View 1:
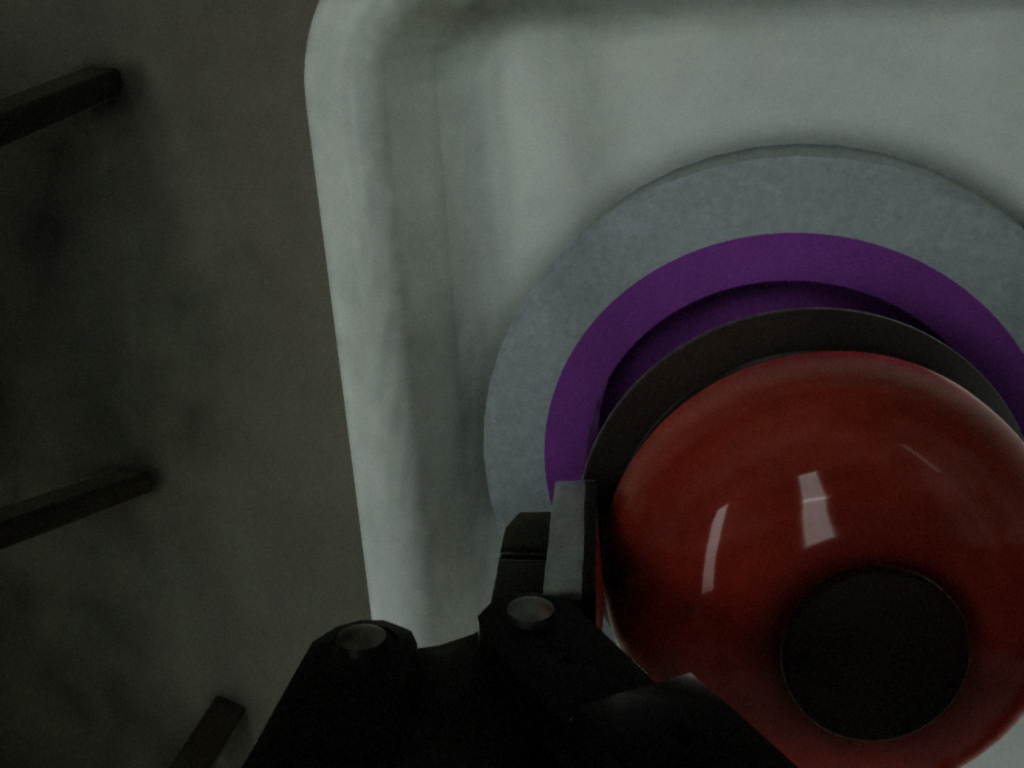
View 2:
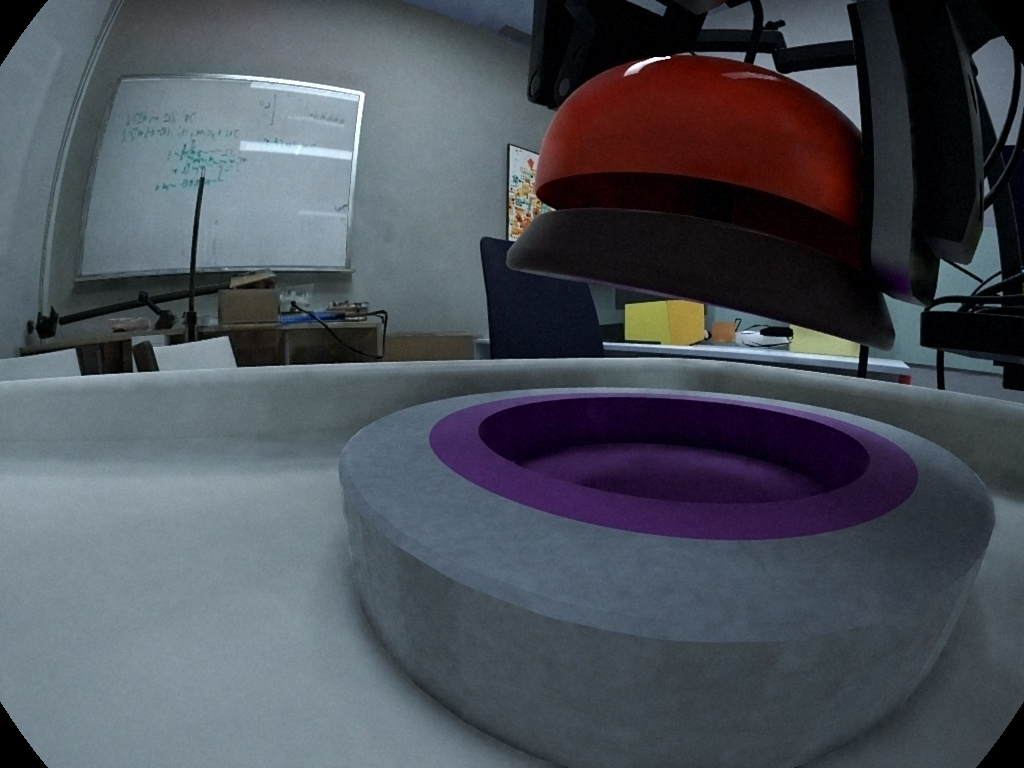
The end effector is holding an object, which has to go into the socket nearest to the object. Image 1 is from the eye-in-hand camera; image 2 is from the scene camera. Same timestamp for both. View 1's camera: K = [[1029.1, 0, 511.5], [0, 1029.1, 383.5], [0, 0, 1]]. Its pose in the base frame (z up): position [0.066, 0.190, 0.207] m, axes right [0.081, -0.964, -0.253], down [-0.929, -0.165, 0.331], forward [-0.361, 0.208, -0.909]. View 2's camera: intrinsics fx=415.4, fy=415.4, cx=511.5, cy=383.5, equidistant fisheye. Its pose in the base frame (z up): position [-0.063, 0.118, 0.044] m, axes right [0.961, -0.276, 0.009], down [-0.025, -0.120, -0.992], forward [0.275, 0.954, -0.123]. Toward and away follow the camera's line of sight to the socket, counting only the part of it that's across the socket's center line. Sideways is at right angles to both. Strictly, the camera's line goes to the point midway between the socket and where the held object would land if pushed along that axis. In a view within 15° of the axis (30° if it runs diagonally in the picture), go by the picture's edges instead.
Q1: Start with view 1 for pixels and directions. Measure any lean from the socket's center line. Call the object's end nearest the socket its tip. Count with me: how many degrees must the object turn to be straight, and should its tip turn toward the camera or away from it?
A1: 3 degrees, toward the camera.
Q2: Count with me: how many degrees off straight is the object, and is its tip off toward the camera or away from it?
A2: 3 degrees, away from the camera.
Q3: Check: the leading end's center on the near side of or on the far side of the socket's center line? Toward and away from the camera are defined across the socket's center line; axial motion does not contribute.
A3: near side
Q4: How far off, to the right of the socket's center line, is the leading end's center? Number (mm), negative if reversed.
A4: 2
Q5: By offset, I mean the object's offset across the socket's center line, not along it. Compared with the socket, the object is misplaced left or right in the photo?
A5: Right
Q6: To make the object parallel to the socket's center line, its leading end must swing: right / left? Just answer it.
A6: right
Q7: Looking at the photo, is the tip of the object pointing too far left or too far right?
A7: It's pointing too far left.
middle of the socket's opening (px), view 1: [783, 475]
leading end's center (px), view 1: [797, 519]
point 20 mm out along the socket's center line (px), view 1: [782, 524]
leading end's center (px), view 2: [697, 305]
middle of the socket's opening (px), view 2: [673, 427]
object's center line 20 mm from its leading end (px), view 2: [713, 199]
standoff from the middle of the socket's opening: 23 mm
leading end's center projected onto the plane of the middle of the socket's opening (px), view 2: [691, 428]
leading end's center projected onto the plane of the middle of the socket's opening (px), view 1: [797, 463]
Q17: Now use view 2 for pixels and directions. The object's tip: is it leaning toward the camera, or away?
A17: away
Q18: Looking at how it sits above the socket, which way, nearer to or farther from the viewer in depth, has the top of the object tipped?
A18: Toward the viewer
